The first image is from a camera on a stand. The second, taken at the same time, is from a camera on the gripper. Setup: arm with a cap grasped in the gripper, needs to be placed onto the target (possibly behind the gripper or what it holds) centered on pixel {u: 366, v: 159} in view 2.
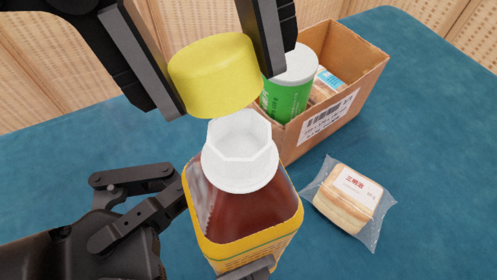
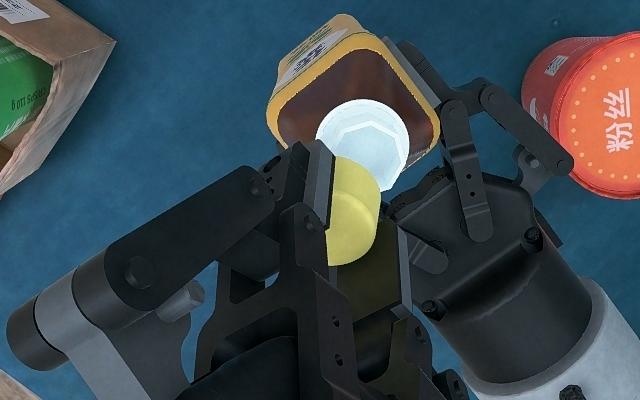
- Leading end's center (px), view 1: (224, 93)
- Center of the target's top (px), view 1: (239, 132)
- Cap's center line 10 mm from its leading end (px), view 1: (215, 69)
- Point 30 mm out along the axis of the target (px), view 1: (237, 71)
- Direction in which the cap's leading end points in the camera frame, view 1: [0.27, 0.74, 0.62]
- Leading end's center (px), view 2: (332, 195)
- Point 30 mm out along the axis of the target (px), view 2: (376, 188)
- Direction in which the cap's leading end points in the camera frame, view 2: [0.15, -0.62, 0.77]
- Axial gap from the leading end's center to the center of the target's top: 6.4 mm
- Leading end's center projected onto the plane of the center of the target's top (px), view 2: (331, 188)
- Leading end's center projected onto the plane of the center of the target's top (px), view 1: (225, 104)
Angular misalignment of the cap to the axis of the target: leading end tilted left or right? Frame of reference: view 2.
Right
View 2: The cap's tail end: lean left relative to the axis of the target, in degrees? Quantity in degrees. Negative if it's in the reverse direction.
14
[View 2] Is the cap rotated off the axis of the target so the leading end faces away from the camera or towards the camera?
Towards
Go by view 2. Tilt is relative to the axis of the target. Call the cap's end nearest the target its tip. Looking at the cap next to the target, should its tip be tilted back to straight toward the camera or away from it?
Its tip should be tilted back away from the camera.
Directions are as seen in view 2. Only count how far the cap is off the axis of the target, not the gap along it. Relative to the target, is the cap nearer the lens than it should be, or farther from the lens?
Farther
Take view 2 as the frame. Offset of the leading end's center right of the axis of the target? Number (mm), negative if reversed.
-13.2
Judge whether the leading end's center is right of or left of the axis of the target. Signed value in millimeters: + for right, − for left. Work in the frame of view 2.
-13.2
